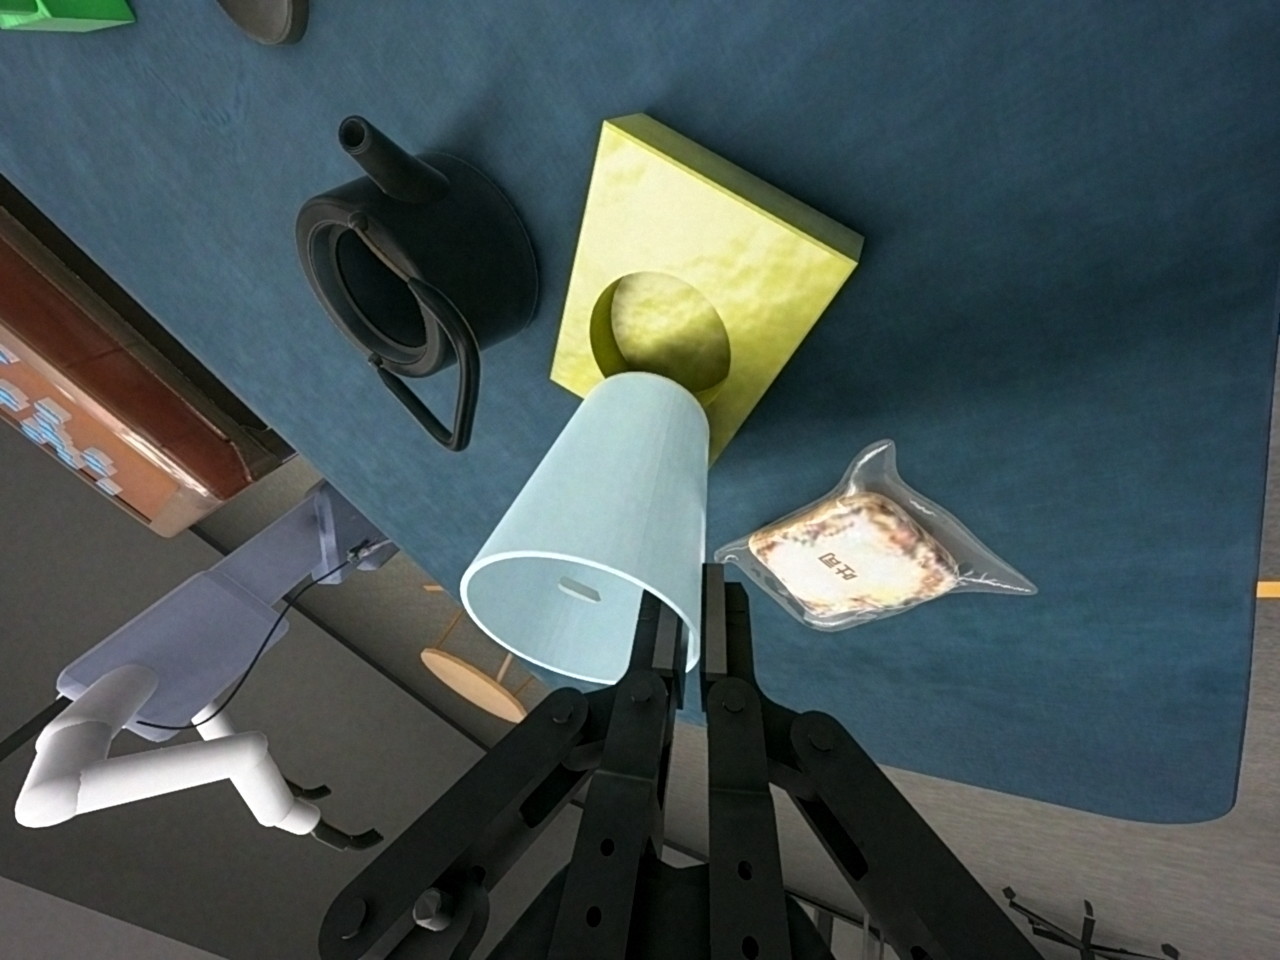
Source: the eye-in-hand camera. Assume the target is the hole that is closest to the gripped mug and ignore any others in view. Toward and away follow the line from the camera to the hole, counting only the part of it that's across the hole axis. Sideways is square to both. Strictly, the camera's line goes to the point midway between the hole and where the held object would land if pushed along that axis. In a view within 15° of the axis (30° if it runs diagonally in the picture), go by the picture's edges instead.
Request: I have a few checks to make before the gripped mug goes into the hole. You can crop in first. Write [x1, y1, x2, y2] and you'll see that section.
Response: [350, 180, 850, 680]
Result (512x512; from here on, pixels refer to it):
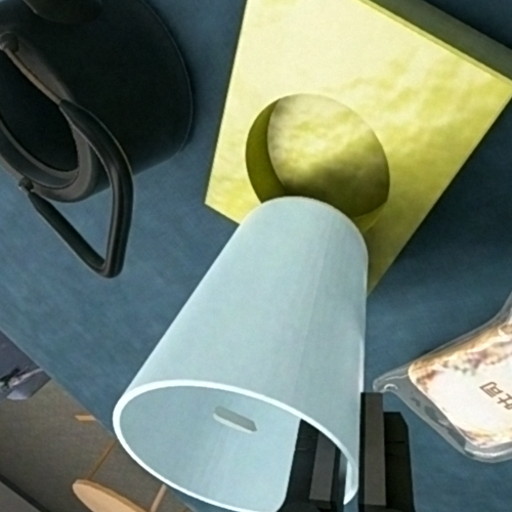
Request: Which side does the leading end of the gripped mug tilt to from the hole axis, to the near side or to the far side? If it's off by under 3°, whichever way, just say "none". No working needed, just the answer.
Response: Far side
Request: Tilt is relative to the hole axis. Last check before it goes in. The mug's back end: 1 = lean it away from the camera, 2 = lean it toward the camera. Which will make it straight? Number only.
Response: 1
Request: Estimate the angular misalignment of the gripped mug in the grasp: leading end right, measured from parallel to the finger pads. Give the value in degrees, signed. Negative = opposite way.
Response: 4
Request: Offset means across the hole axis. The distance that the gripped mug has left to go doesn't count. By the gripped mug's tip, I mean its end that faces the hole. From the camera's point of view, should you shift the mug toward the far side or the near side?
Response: The near side
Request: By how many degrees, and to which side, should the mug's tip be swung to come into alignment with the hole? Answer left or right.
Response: 10 degrees, right
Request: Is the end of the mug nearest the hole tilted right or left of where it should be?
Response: left
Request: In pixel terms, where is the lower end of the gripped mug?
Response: (300, 256)
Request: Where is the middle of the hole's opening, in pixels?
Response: (313, 175)
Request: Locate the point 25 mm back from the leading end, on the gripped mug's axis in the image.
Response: (289, 290)
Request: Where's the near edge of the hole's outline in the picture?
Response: (357, 113)
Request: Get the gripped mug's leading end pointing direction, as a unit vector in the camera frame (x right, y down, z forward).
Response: [0.20, -0.67, 0.71]
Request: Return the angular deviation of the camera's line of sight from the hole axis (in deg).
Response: 35
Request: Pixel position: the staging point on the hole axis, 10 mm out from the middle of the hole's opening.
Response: (304, 186)
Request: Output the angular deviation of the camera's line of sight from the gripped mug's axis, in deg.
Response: 38
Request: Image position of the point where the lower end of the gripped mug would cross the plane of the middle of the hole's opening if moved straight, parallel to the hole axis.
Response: (310, 242)
